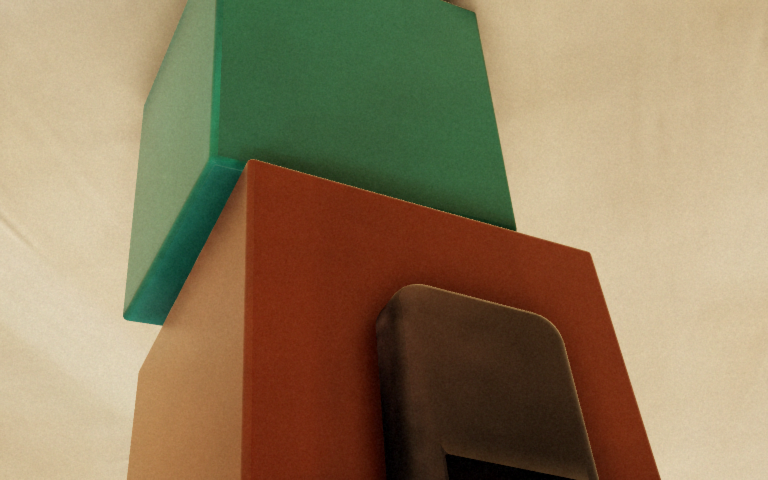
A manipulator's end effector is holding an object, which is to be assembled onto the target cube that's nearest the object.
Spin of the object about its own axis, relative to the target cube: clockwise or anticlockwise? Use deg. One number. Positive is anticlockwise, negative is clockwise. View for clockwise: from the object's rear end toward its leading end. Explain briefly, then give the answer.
Across its leading end, its midline runs from (185, 277) to (496, 343)
Matched to the target cube, that would run from (185, 277) to (495, 343)
So it's rolled about 0°
So: 0

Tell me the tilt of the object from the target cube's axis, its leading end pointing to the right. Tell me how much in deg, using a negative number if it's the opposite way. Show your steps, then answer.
Leading end at (353, 313)
20 mm back along its center line: (363, 437)
If it were straight, that would be at (360, 445)
The difference has a component of 2.6 px to the right
At about 7.52 px/mm, that's 2.6 / 7.52 = 0.3 mm
Its rear end leans asin(0.3 / 20) = 1° that way, so its leading end points to the left
So: -1

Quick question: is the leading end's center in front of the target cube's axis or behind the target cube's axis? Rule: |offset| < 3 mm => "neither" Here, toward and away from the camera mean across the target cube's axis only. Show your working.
Leading end at (353, 313), target cube at (310, 279)
Gap along the axis ≈ 5.1 mm
Pushed straight on, it lands at (351, 283)
Its miss has a component of 5.5 px away from the viewer
Scale that way ≈ 3.33 px/mm
Offset = 5.5 / 3.33 = 1.7 mm
So: neither

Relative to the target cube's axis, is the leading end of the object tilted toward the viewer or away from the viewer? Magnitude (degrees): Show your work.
If it were straight, the object would be seen about 63° from end-on
It's seen about 55° from end-on
Its rear end leans 63 - 55 = 8° toward the viewer, so its leading end points away from the viewer
So: 8 degrees away

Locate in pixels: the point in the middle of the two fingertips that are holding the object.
(360, 401)

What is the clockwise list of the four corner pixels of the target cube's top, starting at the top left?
(211, 157), (521, 232), (375, 360), (120, 321)

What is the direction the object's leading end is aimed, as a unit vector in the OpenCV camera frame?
[-0.09, -0.77, 0.64]

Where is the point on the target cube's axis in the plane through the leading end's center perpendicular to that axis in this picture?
(311, 309)
